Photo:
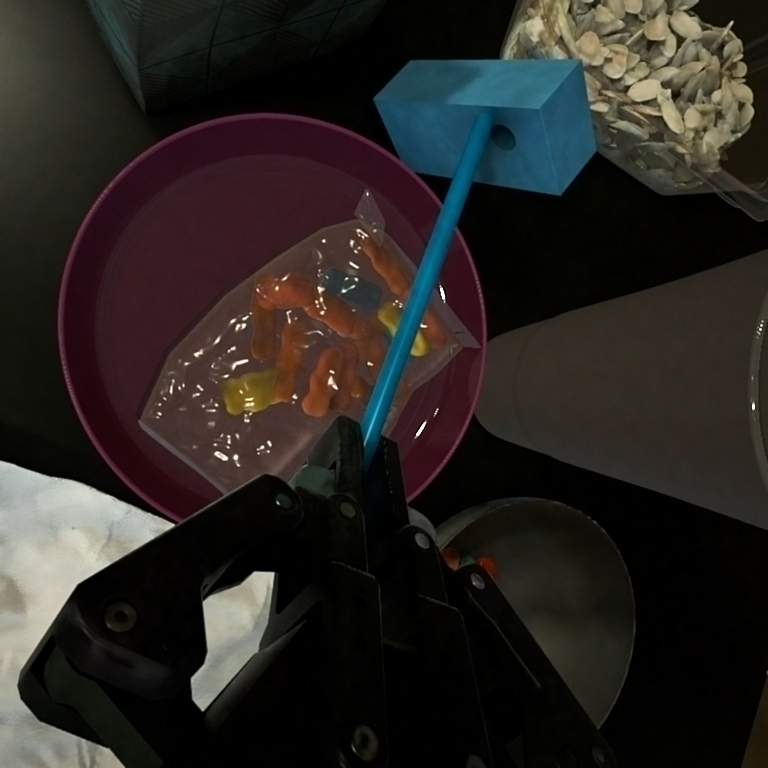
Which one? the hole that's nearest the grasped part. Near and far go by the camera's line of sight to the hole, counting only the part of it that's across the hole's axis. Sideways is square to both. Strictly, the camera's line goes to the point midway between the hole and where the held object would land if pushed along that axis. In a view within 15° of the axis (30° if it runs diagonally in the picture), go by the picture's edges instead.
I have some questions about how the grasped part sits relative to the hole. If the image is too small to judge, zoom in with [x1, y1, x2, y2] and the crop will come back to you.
[380, 60, 510, 190]
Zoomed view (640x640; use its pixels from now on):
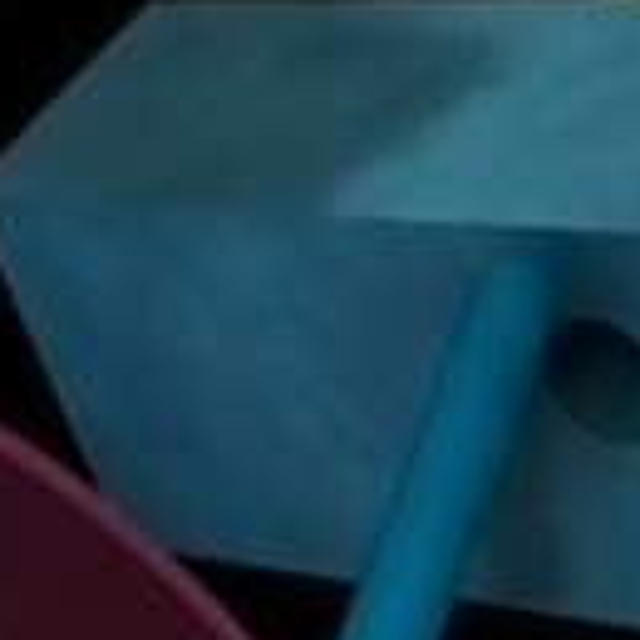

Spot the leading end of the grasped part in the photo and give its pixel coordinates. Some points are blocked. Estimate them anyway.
(518, 286)

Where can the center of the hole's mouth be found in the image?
(605, 382)

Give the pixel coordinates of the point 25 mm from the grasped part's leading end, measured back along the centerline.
(428, 532)

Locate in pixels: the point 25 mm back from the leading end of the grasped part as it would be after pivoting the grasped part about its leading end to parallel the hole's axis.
(333, 493)

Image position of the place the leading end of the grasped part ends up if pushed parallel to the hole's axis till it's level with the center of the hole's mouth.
(540, 261)

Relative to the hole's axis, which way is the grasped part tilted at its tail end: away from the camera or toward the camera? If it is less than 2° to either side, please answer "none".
toward

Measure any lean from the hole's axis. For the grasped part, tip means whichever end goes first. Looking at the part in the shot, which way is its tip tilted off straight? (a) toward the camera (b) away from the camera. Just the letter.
b

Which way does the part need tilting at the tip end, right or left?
Right

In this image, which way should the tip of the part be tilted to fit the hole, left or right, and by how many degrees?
Right, 17 degrees

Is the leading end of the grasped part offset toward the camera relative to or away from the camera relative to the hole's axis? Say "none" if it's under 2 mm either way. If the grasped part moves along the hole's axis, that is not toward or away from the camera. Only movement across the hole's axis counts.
toward

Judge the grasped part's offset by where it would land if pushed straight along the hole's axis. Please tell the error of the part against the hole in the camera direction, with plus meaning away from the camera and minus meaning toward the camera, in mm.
-4.6 mm

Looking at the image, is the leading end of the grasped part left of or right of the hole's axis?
left

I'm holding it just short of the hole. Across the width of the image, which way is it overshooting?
To the left.
